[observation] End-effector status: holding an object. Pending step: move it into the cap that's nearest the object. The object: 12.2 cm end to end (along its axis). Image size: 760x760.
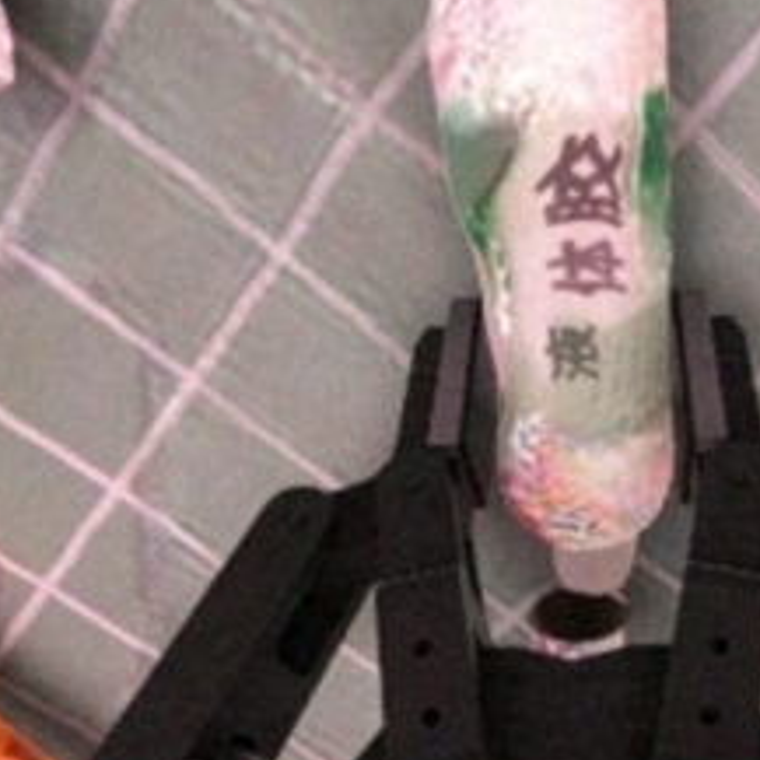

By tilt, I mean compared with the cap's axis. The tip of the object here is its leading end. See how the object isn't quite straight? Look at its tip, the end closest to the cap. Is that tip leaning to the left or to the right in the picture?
Right

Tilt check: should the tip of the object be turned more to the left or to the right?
left

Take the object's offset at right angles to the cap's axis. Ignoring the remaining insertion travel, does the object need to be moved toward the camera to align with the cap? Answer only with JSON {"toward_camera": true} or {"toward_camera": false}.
{"toward_camera": true}

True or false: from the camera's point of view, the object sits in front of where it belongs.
False

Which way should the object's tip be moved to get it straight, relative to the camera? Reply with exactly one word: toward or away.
toward

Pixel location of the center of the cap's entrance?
(579, 612)

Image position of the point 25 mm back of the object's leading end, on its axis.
(588, 472)

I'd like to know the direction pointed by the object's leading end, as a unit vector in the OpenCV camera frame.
[0.09, 0.89, 0.45]

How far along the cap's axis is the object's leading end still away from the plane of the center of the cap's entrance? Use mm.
9.8 mm

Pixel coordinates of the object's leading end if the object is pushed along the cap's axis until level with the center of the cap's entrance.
(597, 604)

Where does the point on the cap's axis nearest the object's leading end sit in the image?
(578, 576)

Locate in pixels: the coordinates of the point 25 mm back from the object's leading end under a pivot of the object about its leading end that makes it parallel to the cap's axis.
(595, 468)
